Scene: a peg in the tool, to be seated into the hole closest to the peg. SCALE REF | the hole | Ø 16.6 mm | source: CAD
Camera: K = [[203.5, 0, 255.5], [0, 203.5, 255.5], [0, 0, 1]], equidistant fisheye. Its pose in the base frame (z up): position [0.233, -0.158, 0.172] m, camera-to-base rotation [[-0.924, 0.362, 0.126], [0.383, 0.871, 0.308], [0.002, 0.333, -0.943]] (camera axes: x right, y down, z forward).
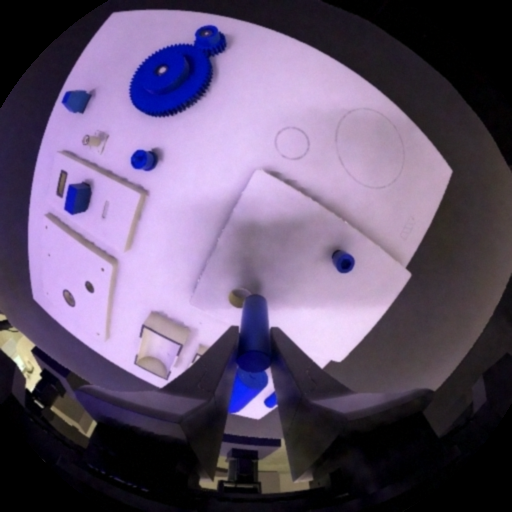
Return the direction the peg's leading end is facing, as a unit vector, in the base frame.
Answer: [-0.01, 0.01, -1.00]
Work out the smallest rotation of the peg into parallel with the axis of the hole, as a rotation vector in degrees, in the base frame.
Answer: [-1, -1, 0]
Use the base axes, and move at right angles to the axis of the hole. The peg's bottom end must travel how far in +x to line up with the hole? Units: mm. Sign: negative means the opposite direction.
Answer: 10.4
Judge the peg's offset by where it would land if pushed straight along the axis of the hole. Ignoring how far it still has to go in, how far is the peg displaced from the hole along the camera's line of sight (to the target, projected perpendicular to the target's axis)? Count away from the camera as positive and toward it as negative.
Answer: -2.7 mm
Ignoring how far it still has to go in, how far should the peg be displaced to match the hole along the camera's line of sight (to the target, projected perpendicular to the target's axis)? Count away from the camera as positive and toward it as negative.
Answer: +2.7 mm
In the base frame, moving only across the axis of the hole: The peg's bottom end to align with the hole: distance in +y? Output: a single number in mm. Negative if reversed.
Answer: -2.3
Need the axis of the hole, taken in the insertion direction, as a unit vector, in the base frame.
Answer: [0.00, 0.00, -1.00]
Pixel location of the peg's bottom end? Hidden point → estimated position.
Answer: (255, 304)
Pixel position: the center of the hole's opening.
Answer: (240, 298)
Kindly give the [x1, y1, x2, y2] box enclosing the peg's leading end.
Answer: [243, 293, 267, 314]
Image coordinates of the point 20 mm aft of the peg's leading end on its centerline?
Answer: (254, 323)
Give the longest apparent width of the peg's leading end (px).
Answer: 25
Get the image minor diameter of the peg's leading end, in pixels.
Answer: 20
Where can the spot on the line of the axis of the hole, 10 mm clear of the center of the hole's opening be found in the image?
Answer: (239, 306)
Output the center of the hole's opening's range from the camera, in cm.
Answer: 14.4 cm
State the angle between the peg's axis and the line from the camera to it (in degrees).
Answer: 33
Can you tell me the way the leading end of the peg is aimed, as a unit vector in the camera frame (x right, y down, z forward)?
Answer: [0.01, -0.33, 0.94]
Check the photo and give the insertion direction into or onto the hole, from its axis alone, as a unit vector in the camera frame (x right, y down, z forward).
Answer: [0.00, -0.33, 0.94]
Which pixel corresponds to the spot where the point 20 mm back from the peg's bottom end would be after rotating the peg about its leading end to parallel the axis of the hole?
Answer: (255, 323)
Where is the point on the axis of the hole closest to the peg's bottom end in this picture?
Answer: (239, 306)
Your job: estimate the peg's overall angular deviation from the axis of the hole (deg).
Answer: 1
